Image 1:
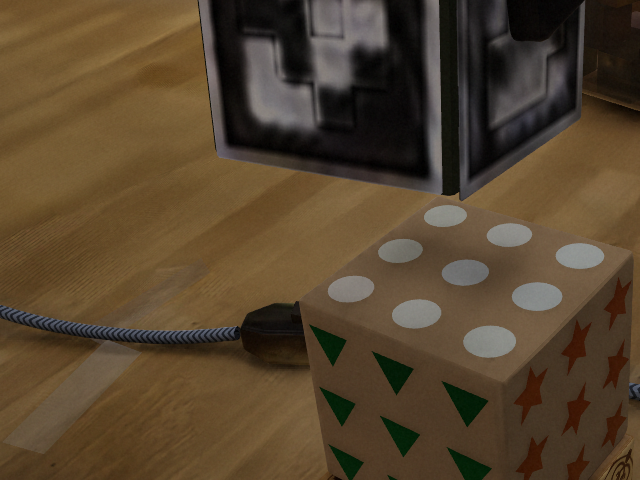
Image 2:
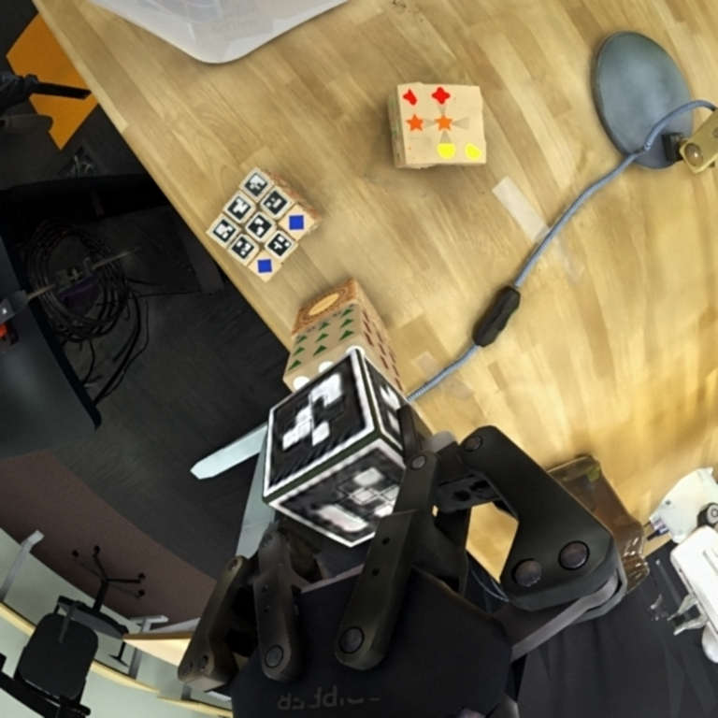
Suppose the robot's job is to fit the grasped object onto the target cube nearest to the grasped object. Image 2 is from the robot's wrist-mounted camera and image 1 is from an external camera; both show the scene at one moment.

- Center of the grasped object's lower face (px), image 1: (402, 140)
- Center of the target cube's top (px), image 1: (465, 270)
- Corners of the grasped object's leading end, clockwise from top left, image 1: (213, 161), (364, 91), (581, 118), (453, 207)
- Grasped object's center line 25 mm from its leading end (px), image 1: (397, 18)
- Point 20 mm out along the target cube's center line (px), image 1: (460, 193)
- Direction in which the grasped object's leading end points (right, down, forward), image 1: [0.07, 0.91, 0.41]
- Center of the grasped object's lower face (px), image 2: (345, 411)
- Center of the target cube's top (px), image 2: (346, 392)
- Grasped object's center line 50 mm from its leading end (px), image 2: (358, 493)
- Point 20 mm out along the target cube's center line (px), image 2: (346, 412)
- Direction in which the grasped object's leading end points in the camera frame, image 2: [-0.13, -0.54, 0.83]
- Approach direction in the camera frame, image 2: [-0.04, -0.47, 0.88]
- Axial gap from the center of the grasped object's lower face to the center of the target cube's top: 36.2 mm
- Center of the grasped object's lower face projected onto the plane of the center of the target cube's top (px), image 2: (344, 375)
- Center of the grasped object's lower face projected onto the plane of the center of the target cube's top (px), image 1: (416, 285)
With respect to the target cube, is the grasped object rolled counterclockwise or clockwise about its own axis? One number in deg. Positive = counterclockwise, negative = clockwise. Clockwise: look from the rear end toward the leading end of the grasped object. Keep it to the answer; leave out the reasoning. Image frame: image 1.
+6
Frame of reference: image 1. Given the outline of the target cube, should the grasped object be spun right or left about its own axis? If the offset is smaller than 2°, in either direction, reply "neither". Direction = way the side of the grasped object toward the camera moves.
Left
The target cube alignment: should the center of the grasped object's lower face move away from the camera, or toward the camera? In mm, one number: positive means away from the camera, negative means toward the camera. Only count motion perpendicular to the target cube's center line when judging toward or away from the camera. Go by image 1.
+4.7
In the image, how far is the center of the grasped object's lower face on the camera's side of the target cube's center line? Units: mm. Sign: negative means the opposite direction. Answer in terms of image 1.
+4.7
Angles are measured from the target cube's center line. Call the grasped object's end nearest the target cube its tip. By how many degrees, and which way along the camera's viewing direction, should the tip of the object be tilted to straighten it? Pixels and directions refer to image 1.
7° away from the camera
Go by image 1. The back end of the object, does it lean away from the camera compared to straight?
Yes
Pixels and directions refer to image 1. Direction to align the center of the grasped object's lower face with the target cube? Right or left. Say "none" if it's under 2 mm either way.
Right
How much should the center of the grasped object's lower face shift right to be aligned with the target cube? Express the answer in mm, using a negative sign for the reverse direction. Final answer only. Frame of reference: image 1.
+11.4
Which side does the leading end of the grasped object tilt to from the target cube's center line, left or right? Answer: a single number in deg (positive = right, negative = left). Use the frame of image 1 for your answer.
-3
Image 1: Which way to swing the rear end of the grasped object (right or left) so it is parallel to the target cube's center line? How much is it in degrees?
Left, 3°
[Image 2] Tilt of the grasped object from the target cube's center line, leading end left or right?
Left
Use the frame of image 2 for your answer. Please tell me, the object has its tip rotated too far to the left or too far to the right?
Too far to the left.
